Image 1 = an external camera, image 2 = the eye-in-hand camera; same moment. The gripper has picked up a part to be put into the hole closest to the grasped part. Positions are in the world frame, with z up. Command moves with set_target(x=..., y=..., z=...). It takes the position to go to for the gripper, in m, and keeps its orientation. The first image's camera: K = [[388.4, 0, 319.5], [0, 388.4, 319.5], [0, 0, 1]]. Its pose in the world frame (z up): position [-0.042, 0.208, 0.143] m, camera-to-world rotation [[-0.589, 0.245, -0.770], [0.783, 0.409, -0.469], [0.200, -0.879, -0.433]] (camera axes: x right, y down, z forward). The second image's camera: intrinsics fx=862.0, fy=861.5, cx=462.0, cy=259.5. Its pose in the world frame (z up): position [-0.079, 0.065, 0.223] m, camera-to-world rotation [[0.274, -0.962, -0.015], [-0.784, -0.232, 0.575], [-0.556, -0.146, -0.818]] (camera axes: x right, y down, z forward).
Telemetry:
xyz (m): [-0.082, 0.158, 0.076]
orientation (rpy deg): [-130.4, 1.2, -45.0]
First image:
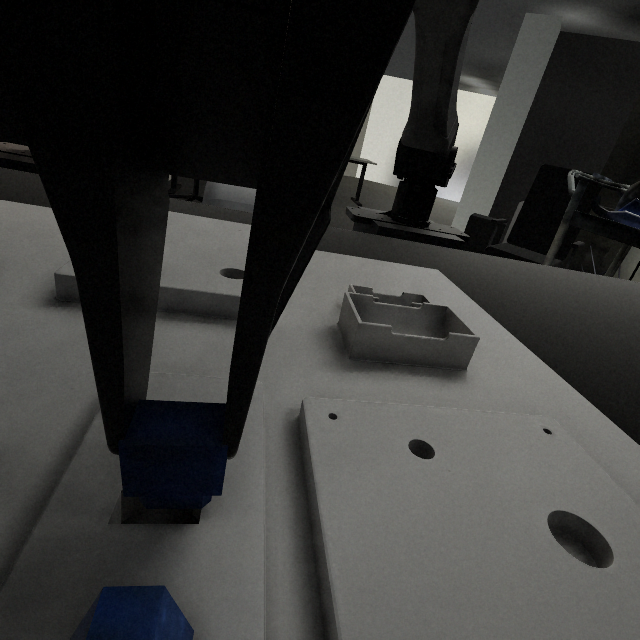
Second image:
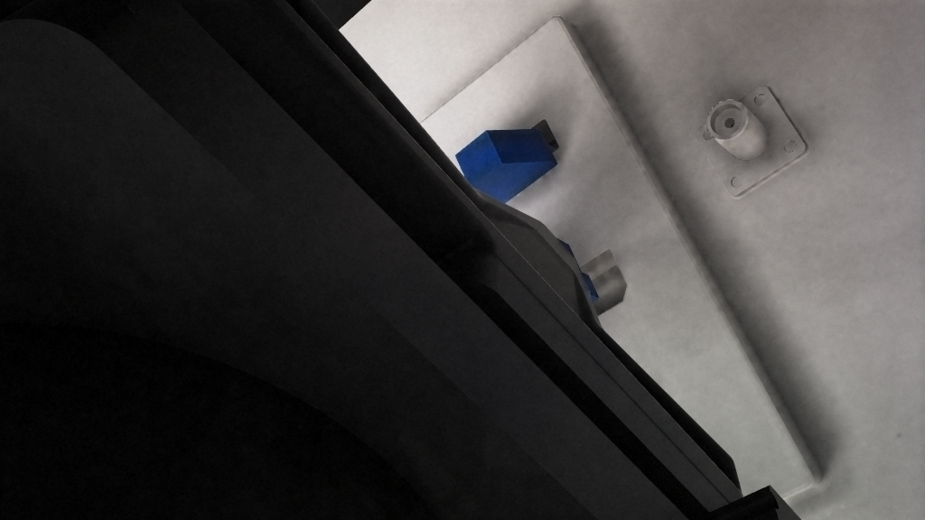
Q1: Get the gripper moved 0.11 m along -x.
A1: set_target(x=-0.192, y=0.158, z=0.076)
